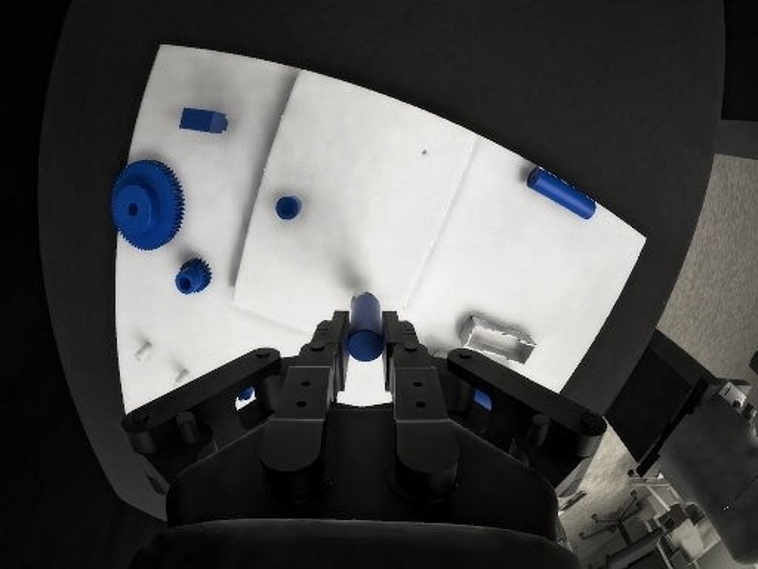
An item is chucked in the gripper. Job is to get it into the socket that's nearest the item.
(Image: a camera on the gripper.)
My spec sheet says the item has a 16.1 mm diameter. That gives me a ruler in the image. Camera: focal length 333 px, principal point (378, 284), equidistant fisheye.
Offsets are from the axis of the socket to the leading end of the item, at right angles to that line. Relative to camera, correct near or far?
Far
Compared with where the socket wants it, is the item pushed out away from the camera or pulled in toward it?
Pulled in
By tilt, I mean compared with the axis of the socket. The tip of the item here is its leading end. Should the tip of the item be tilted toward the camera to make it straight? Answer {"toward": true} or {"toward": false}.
{"toward": true}
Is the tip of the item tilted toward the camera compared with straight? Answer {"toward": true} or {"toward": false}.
{"toward": false}
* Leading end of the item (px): (366, 307)
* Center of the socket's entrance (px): (364, 304)
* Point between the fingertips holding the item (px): (365, 335)
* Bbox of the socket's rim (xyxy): [350, 292, 377, 316]
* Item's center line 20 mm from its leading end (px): (366, 320)
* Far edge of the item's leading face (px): (365, 319)
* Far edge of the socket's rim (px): (363, 316)
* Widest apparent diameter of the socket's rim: 27 px
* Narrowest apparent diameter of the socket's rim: 25 px
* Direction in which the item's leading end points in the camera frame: [-0.03, -0.29, 0.96]
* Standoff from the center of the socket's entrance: 12.6 mm
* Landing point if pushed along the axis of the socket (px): (366, 298)
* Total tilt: 5°
